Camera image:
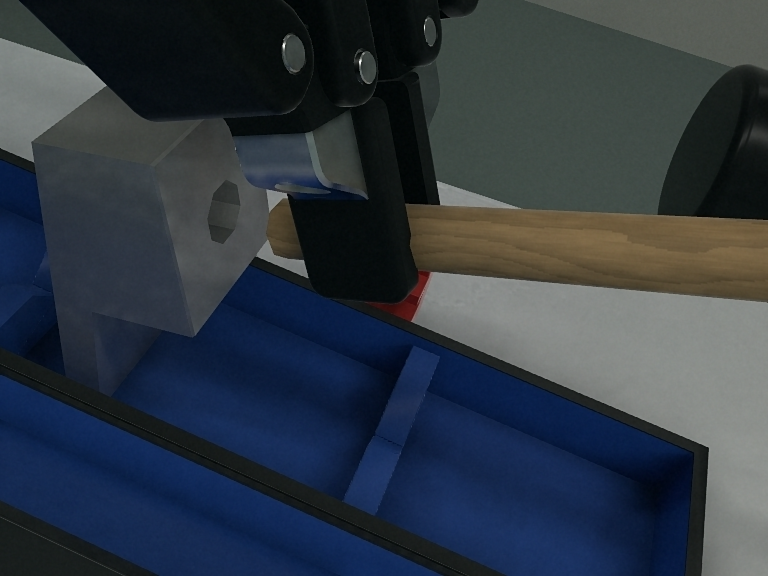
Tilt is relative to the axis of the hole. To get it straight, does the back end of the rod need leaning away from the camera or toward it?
Away from the camera
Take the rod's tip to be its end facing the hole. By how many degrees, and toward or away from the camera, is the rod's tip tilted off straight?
13 degrees, away from the camera.
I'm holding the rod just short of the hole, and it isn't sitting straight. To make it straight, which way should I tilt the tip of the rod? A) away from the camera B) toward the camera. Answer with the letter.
B
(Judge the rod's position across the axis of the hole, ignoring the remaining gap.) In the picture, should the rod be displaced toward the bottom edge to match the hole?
No
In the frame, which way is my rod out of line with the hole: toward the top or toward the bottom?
bottom
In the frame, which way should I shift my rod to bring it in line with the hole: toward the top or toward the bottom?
top
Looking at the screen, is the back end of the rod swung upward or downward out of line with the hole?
upward
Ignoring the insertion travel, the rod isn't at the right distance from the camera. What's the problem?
It's too far from the camera.
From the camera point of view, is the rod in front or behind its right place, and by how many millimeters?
Behind, 3.0 mm
